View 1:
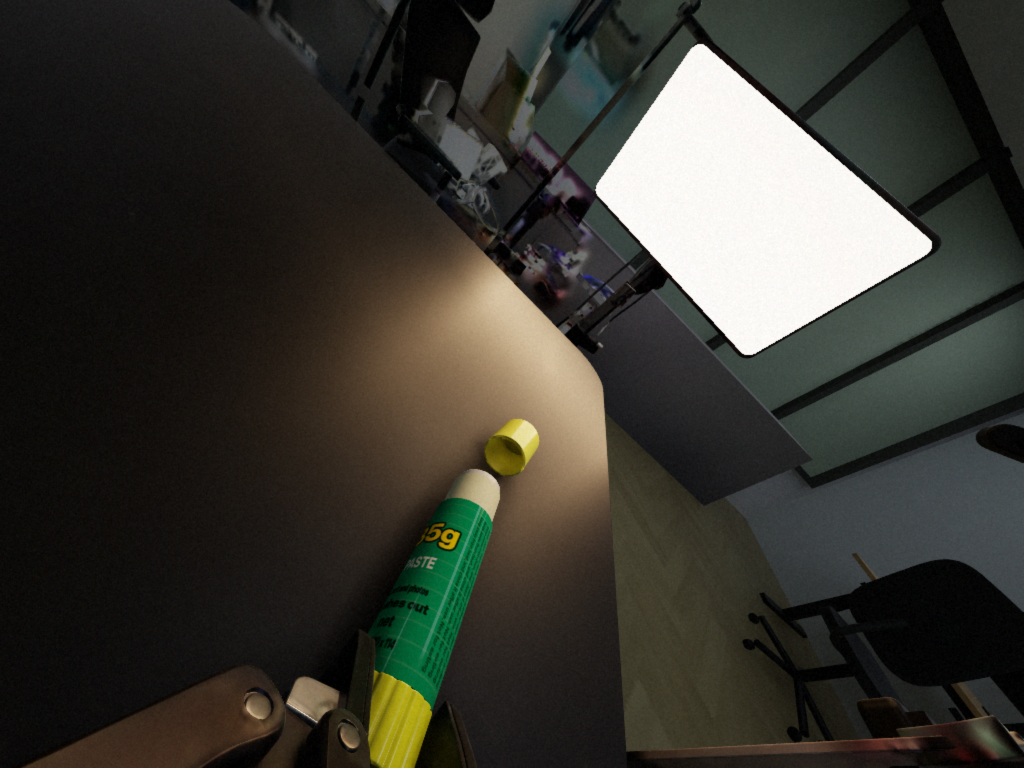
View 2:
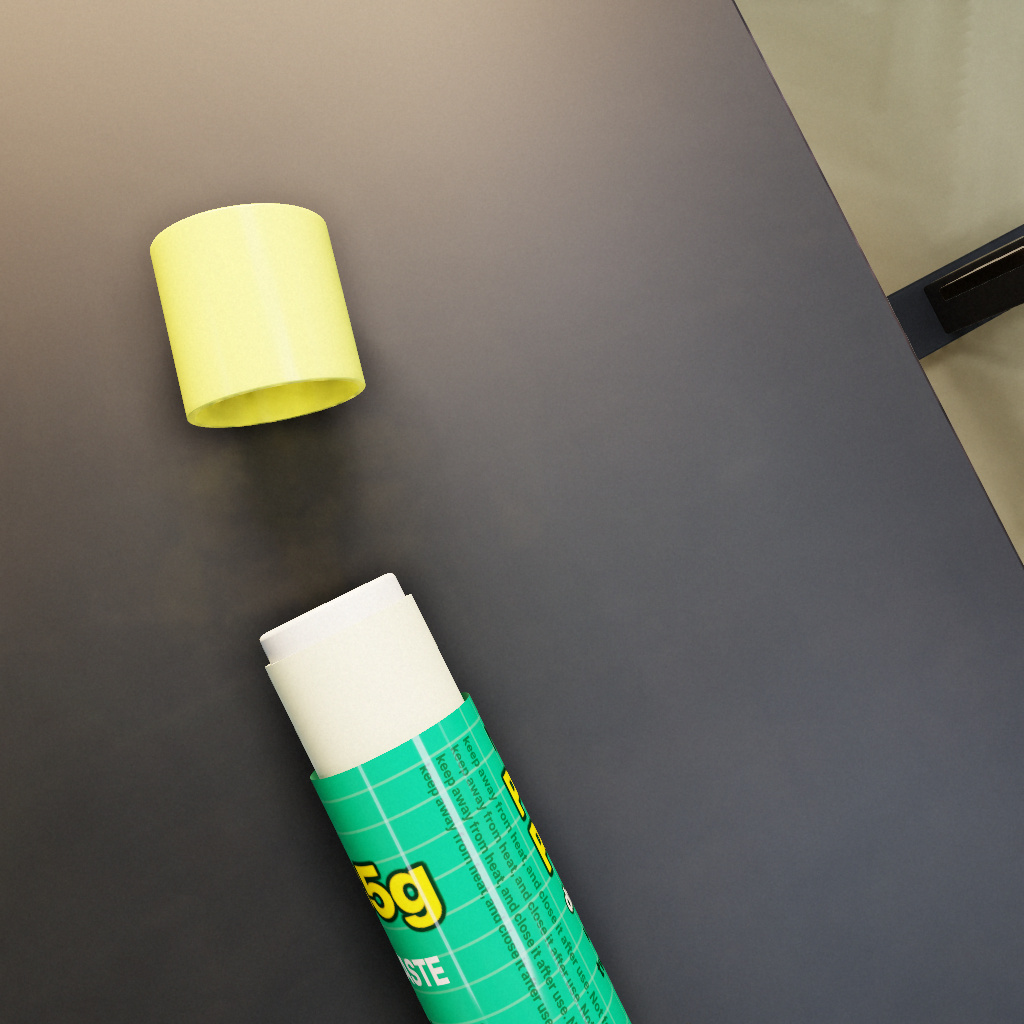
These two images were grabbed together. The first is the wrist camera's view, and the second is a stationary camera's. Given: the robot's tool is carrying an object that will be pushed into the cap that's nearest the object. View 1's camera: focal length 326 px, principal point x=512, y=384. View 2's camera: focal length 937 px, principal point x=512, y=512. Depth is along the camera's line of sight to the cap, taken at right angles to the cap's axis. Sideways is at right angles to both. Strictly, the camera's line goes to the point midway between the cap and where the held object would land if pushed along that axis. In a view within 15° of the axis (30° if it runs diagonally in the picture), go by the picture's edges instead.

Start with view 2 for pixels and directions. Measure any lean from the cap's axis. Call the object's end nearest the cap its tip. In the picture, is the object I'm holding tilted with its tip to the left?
Yes

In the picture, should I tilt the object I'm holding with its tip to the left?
No

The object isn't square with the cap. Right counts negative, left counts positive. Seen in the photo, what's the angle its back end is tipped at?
-13°
